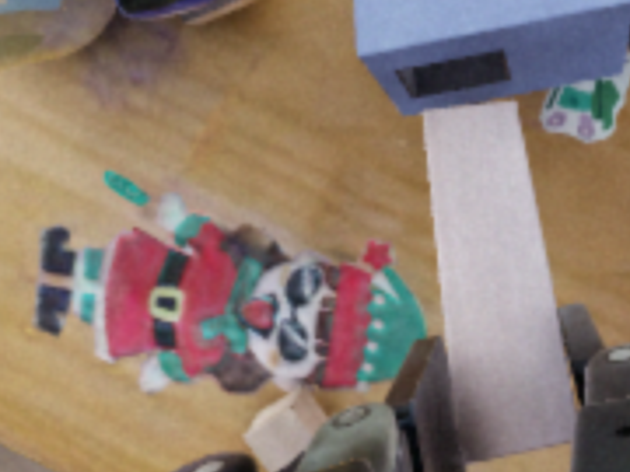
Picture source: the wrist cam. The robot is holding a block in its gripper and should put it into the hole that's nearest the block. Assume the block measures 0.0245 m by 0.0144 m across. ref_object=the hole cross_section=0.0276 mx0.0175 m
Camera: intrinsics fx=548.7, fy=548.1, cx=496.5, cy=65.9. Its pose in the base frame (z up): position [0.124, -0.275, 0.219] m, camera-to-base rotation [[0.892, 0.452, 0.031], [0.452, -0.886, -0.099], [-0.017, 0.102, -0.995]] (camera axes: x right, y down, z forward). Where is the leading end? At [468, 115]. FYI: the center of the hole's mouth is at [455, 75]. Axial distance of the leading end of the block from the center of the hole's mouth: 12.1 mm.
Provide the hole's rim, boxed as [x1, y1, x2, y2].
[398, 51, 507, 97]
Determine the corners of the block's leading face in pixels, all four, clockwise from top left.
[422, 109], [516, 99], [510, 121], [424, 131]
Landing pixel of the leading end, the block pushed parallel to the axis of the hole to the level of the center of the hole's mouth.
[463, 76]
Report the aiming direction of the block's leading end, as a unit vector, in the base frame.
[-0.52, 0.65, -0.55]
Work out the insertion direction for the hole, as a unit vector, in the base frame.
[-0.52, 0.66, -0.55]
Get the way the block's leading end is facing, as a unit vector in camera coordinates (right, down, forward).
[-0.16, -0.87, 0.47]
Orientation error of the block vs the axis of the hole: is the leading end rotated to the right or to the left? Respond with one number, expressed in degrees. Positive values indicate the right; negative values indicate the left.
0
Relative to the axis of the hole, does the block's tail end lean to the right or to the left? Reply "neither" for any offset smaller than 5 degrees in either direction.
neither
